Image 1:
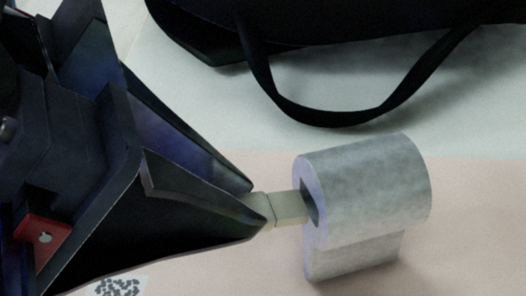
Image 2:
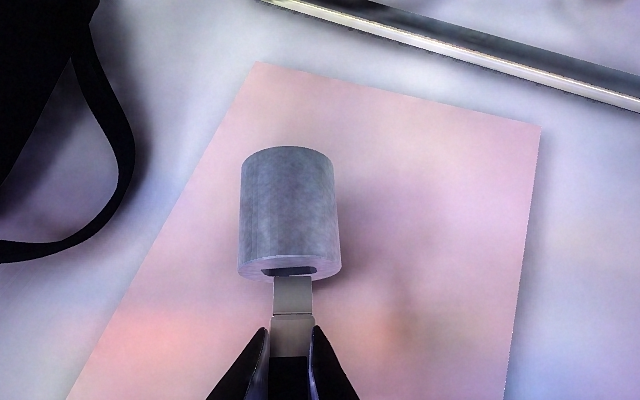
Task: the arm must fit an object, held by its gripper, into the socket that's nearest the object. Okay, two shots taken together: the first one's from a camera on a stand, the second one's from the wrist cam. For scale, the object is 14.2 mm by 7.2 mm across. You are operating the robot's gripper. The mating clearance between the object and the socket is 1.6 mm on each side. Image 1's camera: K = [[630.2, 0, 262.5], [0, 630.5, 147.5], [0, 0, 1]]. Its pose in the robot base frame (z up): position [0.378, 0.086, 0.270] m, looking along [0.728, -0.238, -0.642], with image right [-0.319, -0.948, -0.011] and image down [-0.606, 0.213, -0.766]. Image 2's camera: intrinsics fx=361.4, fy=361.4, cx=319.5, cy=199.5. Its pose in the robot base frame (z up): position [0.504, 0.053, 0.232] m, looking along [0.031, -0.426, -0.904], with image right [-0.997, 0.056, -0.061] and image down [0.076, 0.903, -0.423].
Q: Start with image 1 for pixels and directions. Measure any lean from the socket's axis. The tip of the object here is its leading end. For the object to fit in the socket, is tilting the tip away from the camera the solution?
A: No
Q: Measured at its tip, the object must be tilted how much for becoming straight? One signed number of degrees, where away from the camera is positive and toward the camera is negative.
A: -6°
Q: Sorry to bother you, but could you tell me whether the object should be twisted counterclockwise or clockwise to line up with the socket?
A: Counterclockwise
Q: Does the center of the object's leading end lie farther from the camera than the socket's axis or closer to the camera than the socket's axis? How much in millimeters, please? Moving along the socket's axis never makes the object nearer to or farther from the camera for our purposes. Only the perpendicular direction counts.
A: Closer, 0.8 mm
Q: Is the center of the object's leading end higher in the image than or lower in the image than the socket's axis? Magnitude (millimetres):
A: Lower, 0.4 mm
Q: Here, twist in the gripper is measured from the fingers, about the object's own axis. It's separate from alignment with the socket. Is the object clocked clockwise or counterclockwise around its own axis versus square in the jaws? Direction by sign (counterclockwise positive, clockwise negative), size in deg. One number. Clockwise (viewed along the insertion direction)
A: -6
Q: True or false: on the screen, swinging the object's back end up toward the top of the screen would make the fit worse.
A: True
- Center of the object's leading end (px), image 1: (303, 205)
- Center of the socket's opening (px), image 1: (308, 203)
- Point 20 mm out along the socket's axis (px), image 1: (253, 217)
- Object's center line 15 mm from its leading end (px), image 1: (261, 211)
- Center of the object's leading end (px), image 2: (292, 278)
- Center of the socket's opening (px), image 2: (290, 271)
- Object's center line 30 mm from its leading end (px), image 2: (292, 381)
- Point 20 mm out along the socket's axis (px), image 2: (291, 337)
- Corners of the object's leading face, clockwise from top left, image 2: (273, 275), (311, 275), (310, 280), (274, 281)
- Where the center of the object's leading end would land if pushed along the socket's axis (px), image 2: (292, 271)
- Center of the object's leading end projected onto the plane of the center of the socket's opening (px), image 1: (309, 204)
